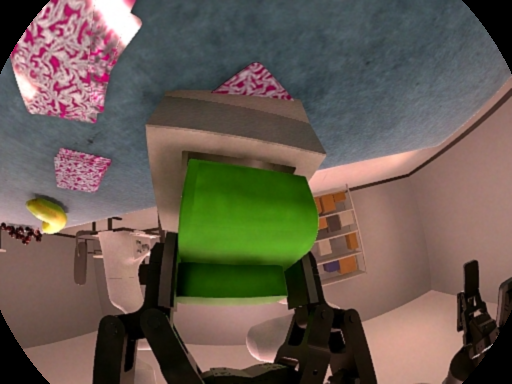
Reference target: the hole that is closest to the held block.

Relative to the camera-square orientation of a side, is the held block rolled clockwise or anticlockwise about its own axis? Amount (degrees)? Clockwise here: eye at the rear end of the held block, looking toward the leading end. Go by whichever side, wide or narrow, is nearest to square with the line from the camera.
14.7° clockwise
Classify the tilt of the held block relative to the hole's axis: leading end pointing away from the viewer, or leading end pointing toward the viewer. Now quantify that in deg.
1.8° away
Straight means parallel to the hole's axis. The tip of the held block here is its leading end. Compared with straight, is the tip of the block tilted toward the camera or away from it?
The tip is tilted 1.8° away from the camera.
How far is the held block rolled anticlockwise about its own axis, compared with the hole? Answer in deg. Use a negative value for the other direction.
-0.5
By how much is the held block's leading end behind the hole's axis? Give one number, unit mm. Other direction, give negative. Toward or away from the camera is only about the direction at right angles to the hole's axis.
-4
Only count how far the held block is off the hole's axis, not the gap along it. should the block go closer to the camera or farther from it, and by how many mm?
farther from the camera, 4 mm
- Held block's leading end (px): [237, 205]
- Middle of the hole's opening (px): [230, 196]
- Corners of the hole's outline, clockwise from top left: [181, 150], [297, 167], [261, 224], [182, 218]
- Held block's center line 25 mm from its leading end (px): [240, 243]
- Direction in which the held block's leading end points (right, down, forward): [-0.10, -0.75, 0.65]
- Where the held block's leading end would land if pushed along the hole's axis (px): [237, 192]
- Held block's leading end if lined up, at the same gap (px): [231, 209]
